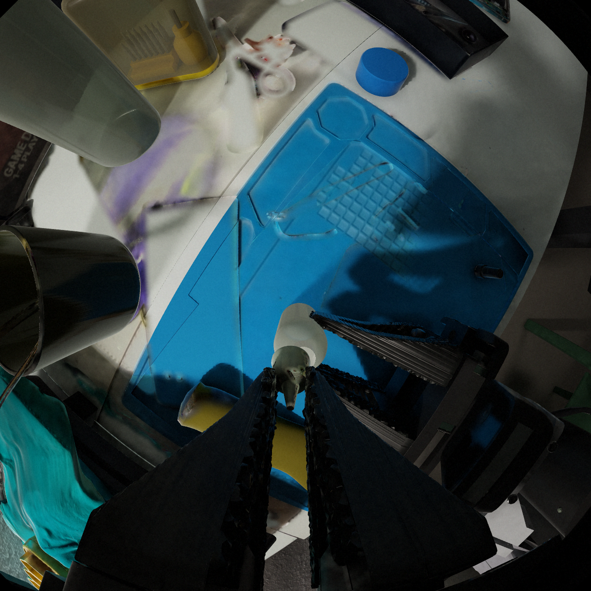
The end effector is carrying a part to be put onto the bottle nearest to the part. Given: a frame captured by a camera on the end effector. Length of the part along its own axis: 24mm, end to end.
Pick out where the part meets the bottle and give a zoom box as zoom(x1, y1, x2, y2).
zoom(230, 310, 340, 420)
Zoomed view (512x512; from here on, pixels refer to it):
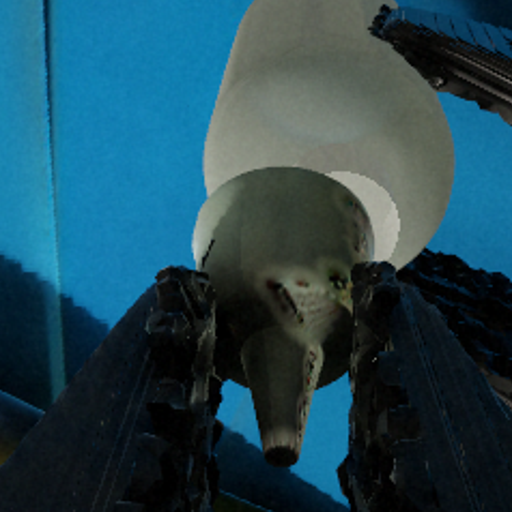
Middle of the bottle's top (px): (340, 227)
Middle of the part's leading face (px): (284, 237)
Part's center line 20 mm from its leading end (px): (280, 416)
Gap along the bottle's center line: 10.9 mm
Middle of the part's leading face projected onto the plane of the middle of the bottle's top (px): (285, 195)
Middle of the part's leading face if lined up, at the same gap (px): (344, 272)

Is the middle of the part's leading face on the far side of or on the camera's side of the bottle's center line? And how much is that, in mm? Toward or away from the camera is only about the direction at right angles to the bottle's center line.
Camera's side, 3.2 mm

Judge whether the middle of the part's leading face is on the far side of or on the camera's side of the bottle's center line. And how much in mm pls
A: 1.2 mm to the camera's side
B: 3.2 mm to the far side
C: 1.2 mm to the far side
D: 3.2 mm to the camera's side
D

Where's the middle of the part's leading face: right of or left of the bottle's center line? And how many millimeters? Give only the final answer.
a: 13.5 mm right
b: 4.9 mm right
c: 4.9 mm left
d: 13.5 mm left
c

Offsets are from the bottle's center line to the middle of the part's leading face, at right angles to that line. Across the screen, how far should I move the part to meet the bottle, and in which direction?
4.9 mm to the right

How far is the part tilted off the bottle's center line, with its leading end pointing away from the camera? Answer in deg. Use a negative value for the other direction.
-20

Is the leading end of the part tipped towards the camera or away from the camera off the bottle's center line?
Towards

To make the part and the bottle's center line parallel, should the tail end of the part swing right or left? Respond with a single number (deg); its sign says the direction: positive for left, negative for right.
0
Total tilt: 20 degrees
